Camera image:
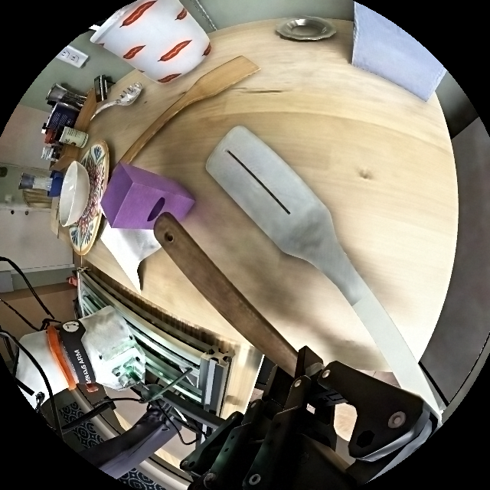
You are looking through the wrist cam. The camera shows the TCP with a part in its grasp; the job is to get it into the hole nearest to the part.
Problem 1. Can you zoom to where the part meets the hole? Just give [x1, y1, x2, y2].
[130, 170, 290, 330]
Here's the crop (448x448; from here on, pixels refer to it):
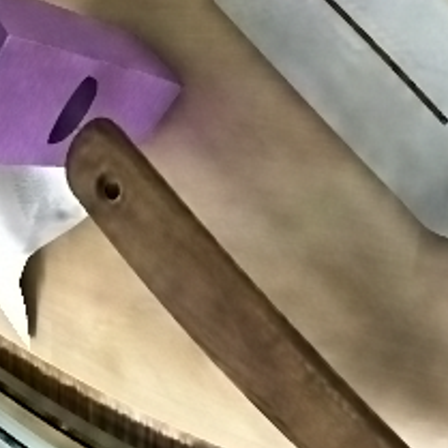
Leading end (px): (83, 139)
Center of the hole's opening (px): (74, 111)
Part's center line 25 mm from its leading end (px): (124, 191)
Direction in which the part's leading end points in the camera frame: [-0.69, -0.68, 0.22]
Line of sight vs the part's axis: 53°
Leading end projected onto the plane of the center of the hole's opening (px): (62, 111)
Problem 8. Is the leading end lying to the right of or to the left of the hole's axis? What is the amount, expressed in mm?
Left, 3.2 mm
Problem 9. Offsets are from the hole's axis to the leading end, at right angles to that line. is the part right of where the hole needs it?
no
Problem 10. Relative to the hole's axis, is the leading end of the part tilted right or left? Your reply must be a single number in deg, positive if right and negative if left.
-1
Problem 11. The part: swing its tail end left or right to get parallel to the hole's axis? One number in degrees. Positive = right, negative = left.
-1
